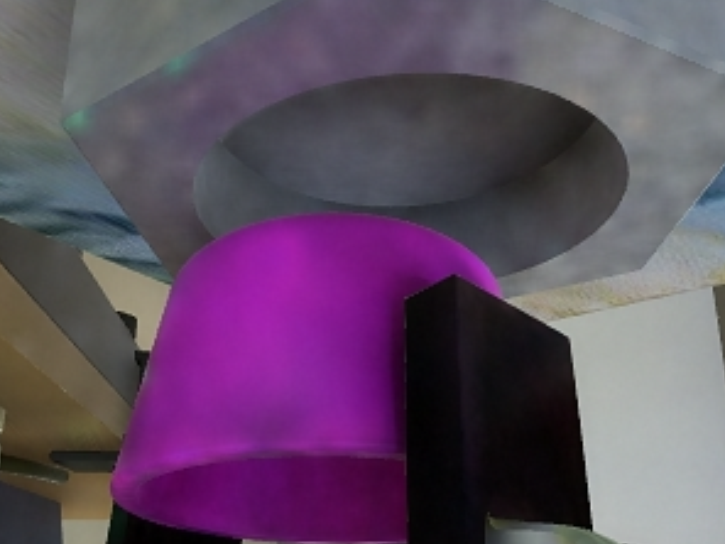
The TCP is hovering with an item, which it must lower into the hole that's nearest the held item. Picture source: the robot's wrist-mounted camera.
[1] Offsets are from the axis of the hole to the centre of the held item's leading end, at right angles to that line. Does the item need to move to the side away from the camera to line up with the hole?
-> No

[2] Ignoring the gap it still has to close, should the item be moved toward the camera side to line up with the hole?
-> Yes
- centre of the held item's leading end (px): (335, 291)
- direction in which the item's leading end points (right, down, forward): [0.02, -0.92, 0.39]
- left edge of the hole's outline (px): (198, 215)

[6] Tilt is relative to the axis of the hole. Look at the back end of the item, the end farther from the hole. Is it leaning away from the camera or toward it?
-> Toward it

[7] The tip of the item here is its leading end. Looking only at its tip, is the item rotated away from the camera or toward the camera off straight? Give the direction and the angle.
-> Away from the camera, 6°
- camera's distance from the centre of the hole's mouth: 10.7 cm

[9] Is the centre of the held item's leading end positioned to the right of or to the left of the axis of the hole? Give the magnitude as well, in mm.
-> left, 10 mm

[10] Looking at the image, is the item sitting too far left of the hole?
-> Yes
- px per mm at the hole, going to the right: 7.1
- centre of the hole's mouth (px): (404, 211)
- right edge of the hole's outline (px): (617, 207)
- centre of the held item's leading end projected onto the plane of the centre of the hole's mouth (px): (335, 250)
